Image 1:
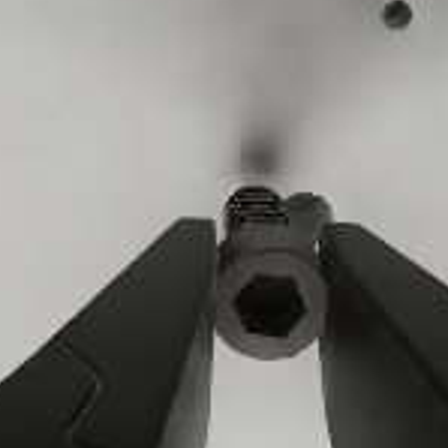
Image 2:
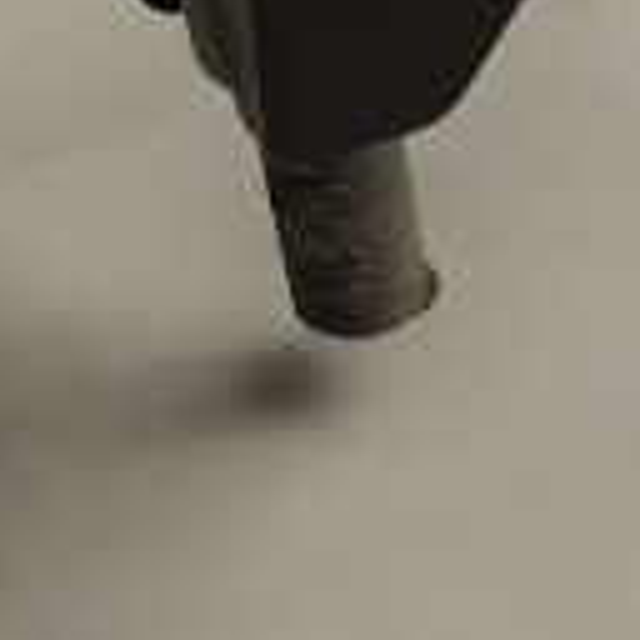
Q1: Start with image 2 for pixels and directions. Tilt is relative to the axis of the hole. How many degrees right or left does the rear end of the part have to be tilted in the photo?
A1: 10° right.

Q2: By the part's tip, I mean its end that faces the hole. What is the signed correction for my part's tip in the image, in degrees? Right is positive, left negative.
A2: -10°

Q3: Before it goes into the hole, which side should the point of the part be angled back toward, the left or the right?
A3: It should be angled back toward the left.

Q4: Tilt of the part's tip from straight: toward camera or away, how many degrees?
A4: Away, 8°

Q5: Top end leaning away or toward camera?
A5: toward

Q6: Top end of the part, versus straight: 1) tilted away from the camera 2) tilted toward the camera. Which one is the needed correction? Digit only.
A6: 1

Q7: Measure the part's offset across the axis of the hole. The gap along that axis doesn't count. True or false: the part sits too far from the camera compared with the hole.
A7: False
